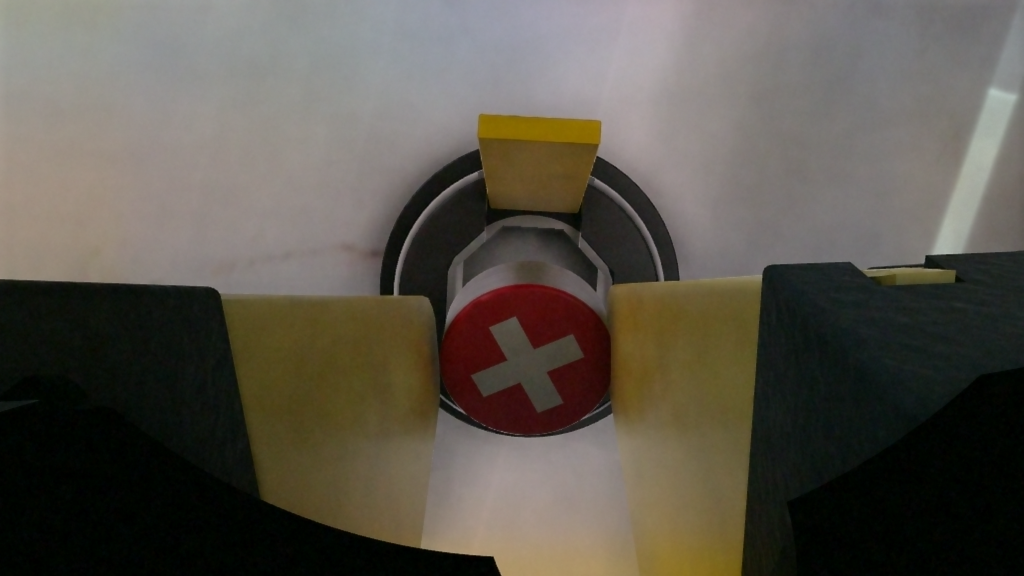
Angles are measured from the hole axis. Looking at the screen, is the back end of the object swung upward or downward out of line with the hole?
downward
